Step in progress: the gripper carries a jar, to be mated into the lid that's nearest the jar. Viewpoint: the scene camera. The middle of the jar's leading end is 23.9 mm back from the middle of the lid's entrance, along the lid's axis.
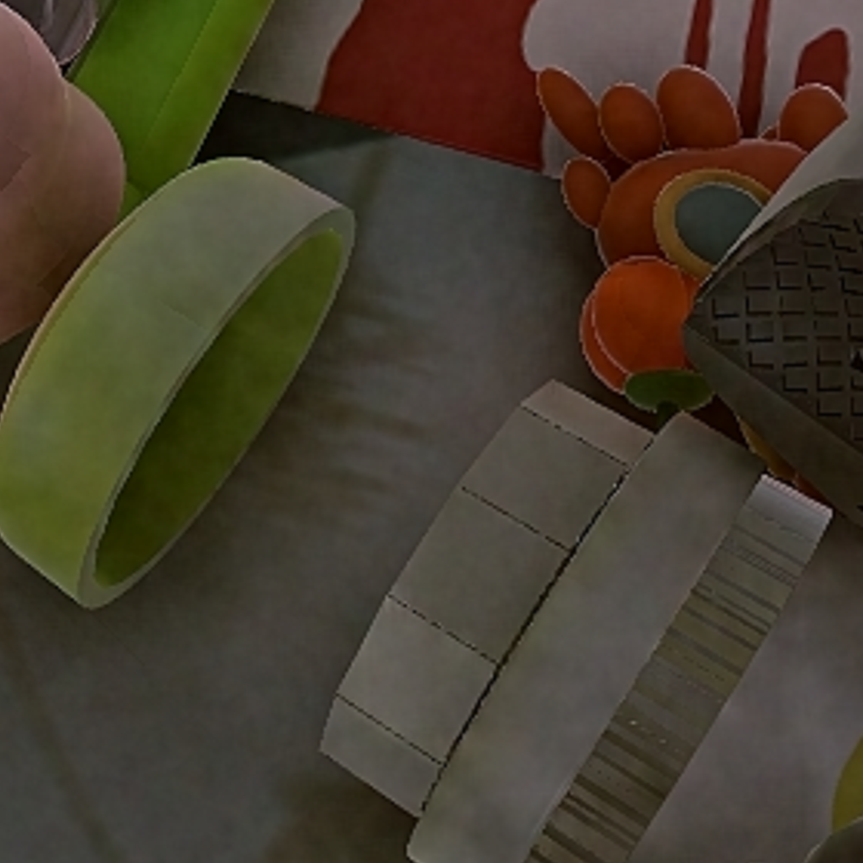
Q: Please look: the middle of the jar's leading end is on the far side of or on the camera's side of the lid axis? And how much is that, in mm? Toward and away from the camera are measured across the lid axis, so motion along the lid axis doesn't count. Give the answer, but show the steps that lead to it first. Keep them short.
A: Leading end at (441, 570), lid at (222, 412)
Gap along the axis ≈ 23.9 mm
Pushed straight in, it lands at (211, 416)
Its miss has a component of 6.4 px towards the camera
Scale that way ≈ 2.25 px/mm
Offset = 6.4 / 2.25 = 2.8 mm
Answer: camera's side, 2.8 mm
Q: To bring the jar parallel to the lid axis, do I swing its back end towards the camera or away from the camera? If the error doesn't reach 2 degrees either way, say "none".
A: away
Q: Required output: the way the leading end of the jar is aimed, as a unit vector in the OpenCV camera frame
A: [-0.79, -0.49, 0.38]
